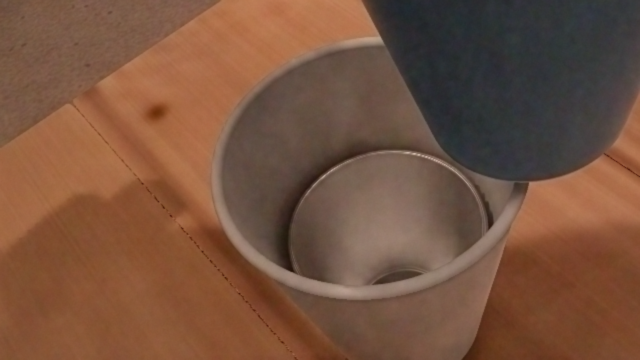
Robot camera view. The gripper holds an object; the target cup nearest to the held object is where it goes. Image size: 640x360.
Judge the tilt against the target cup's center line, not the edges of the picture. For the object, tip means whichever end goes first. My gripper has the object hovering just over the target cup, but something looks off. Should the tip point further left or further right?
Further left.
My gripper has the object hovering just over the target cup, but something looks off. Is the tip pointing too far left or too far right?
Too far right.
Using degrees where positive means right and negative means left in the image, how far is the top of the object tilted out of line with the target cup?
-2°
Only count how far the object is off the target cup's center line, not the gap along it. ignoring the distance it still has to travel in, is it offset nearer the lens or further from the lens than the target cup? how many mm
further from the lens, 2 mm
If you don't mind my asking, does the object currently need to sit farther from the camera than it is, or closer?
closer
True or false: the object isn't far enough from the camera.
False
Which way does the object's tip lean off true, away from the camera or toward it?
Toward
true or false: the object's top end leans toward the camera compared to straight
false
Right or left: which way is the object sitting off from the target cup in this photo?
right
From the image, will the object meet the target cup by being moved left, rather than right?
Yes
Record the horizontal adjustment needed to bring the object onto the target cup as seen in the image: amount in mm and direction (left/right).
45 mm left
